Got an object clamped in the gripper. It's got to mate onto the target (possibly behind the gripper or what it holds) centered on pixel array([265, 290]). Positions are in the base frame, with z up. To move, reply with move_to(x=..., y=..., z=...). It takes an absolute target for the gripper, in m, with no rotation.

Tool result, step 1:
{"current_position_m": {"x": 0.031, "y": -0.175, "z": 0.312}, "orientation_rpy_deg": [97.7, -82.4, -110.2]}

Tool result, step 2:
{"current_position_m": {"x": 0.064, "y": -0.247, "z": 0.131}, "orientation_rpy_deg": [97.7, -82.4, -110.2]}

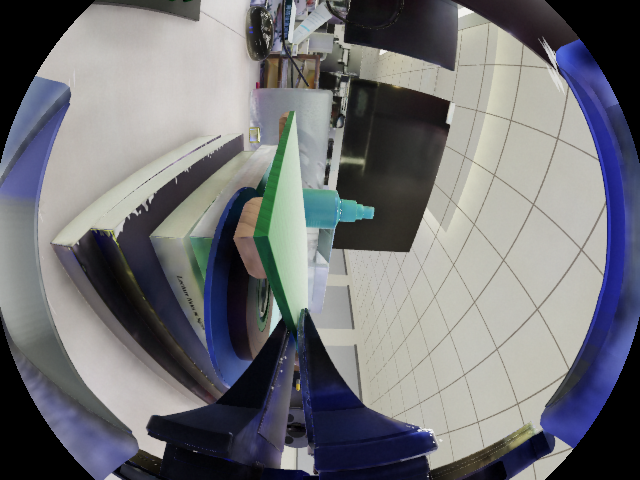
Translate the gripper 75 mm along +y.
move_to(x=0.064, y=-0.172, z=0.131)
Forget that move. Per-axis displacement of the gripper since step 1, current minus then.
{"x": 0.033, "y": -0.072, "z": -0.181}
